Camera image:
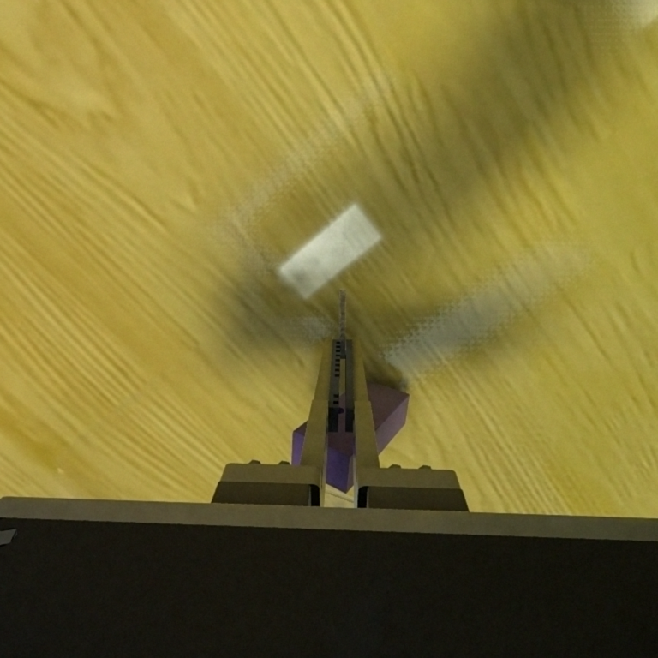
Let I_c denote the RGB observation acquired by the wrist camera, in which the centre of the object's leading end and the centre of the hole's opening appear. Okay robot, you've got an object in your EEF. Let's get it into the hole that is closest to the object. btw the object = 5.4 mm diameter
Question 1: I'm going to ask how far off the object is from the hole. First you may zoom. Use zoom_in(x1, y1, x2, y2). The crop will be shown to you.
zoom_in(250, 280, 410, 440)
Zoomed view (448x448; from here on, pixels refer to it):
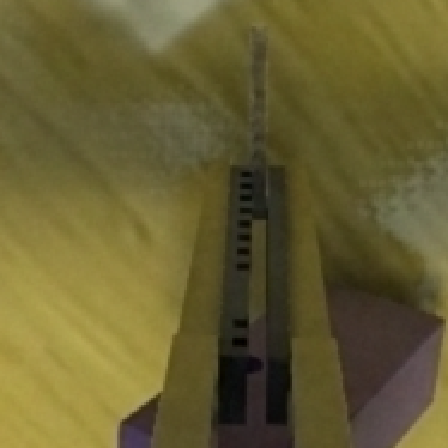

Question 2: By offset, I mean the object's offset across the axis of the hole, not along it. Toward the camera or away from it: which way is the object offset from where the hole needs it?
Away

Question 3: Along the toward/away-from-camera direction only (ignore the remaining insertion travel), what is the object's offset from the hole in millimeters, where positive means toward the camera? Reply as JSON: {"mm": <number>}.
{"mm": -4}

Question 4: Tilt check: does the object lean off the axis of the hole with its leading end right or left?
Right

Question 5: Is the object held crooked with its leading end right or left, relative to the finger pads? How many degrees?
0 deg

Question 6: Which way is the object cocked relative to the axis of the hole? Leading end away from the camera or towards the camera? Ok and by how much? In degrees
7 deg away

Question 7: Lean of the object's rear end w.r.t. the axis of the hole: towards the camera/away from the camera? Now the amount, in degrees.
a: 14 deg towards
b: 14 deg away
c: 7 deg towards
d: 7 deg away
c

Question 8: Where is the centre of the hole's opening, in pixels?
(246, 364)

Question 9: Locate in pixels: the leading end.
(257, 216)

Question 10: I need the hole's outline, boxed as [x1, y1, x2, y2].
[229, 354, 264, 373]

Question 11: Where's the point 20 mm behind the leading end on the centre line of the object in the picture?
(257, 113)

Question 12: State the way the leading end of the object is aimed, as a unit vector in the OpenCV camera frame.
[0.01, 0.90, 0.43]

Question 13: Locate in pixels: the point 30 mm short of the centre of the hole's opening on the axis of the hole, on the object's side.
(259, 213)

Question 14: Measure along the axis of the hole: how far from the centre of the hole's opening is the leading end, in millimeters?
28 mm

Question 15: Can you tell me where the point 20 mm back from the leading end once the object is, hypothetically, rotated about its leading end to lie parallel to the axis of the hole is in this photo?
(265, 109)

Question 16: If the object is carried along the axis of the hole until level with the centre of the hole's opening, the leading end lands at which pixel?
(245, 354)

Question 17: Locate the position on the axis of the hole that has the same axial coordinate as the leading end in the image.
(258, 224)
